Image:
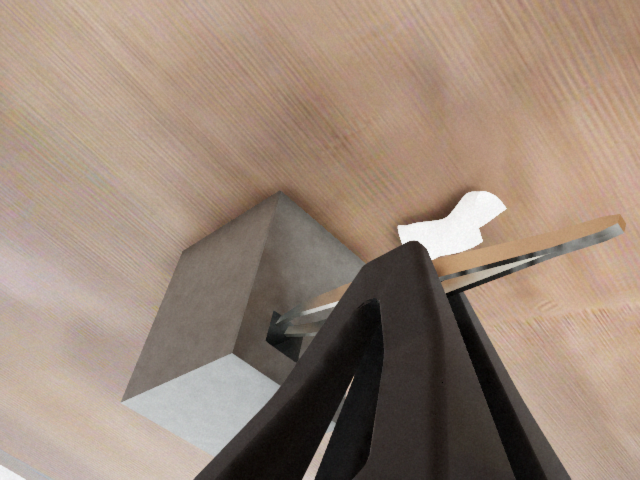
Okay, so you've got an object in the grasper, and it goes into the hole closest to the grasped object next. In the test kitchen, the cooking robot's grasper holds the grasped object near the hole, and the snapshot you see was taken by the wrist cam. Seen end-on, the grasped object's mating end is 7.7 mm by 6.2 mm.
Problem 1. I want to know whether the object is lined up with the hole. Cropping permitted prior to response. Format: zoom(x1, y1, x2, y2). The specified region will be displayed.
zoom(220, 280, 330, 390)
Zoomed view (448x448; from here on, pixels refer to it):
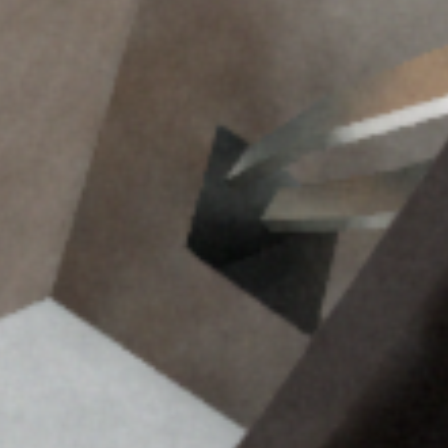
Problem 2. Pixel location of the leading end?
[258, 190]
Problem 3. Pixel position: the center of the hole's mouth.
[266, 230]
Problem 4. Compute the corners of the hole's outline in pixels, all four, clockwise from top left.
[218, 121], [342, 214], [314, 340], [184, 248]
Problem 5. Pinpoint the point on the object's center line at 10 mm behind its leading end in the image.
[372, 155]
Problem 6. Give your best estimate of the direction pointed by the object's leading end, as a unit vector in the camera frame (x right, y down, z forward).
[-0.67, 0.28, 0.69]
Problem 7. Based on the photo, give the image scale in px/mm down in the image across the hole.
17.2
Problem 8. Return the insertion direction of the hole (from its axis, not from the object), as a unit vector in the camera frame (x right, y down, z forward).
[-0.71, 0.38, 0.59]
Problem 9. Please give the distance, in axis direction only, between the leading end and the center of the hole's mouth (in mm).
1 mm
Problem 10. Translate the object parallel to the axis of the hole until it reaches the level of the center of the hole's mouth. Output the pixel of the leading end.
[242, 197]
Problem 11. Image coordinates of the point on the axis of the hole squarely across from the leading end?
[282, 223]
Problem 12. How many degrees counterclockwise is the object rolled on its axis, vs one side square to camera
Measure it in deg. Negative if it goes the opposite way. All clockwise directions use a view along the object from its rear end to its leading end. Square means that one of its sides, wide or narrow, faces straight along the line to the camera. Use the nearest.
31.7
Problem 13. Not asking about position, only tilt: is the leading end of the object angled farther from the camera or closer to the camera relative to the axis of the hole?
Farther
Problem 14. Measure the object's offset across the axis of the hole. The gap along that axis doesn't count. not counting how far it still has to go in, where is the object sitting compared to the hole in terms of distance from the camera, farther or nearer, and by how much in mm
nearer, 1 mm
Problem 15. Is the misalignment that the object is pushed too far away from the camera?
No
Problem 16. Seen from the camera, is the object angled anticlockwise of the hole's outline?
No
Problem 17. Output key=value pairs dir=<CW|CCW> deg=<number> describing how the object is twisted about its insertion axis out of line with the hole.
dir=CW deg=14.1
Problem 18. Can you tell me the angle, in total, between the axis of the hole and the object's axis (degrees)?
8.3°
